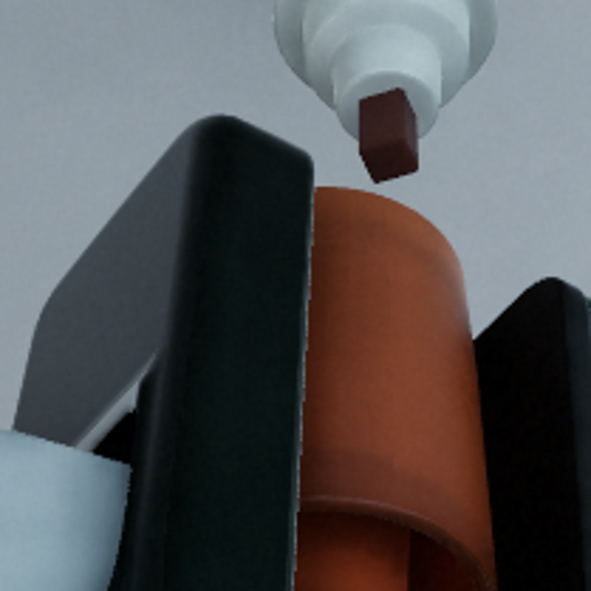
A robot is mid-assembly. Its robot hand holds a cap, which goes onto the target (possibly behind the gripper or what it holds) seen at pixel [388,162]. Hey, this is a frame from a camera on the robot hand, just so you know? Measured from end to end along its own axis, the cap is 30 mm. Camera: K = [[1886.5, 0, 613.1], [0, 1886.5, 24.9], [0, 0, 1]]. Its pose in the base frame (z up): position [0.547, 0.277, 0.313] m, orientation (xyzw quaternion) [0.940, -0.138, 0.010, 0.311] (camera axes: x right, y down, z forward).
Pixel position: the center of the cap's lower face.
[324, 291]

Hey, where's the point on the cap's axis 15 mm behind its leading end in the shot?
[320, 469]

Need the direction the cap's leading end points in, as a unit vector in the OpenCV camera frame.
[-0.11, -0.57, 0.81]

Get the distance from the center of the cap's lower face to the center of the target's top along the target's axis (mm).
15.4

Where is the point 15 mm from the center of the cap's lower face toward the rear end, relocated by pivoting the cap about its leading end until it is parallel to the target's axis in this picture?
[320, 471]

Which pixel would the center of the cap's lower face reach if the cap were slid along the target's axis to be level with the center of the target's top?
[328, 140]

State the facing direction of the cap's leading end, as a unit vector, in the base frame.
[0.00, -0.01, -1.00]

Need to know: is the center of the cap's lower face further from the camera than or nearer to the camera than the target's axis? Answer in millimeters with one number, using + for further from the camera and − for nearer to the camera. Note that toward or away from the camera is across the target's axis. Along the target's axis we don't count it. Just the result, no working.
-2.0

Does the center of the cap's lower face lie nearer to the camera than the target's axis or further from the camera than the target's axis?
Nearer

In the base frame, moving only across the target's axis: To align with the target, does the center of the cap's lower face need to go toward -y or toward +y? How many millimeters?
3.4 mm -y

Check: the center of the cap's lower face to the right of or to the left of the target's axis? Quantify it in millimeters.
4.3 mm left

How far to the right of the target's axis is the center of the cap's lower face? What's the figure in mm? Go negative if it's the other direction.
-4.3

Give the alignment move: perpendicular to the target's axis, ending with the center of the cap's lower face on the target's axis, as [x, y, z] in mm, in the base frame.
[3.3, -3.4, 0.0]

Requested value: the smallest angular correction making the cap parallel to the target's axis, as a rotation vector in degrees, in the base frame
[1, 0, 0]
